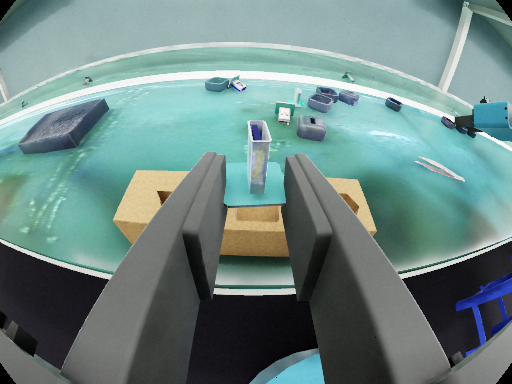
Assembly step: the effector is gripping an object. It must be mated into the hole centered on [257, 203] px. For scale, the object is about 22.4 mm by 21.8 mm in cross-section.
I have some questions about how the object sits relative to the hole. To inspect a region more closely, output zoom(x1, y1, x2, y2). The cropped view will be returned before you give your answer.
zoom(140, 100, 390, 350)
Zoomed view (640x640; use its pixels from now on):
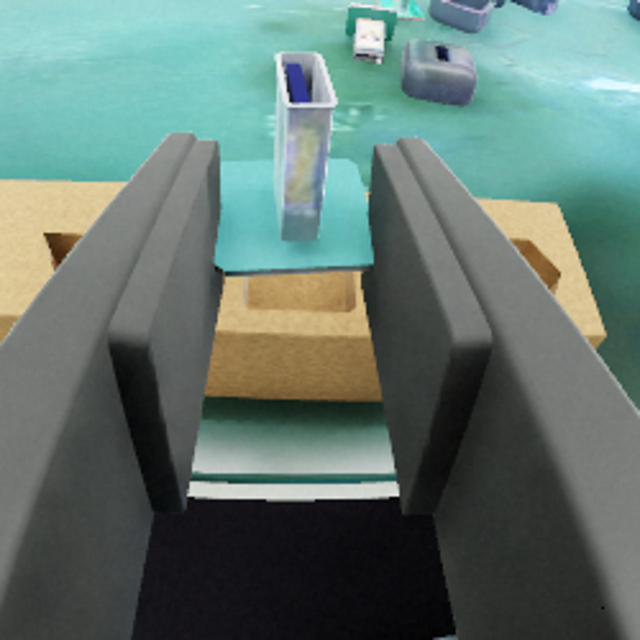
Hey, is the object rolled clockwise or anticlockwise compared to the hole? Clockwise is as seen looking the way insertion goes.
Anticlockwise
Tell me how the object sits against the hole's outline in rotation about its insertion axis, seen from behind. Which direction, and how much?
Counterclockwise, 6.6 degrees
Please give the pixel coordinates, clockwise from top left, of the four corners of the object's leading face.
(215, 174), (352, 170), (383, 276), (215, 284)
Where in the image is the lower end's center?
(292, 220)
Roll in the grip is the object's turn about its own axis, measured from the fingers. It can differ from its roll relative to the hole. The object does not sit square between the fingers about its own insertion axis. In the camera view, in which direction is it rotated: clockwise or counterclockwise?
Counterclockwise
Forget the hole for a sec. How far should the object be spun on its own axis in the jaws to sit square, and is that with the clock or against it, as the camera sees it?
6.1 degrees with the clock
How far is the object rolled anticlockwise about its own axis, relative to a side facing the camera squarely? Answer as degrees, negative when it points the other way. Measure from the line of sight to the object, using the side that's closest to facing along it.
8.4
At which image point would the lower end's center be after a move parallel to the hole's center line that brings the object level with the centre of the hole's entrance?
(284, 341)
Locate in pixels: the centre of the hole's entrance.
(299, 264)
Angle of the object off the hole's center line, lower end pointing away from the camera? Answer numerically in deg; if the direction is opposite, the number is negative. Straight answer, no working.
-4.1
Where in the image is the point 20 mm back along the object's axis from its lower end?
(300, 98)
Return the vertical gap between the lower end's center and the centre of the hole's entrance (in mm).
34 mm
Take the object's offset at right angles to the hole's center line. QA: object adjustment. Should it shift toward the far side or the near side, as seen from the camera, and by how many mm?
Far side, 19 mm
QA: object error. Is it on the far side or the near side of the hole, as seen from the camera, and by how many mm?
Near side, 19 mm
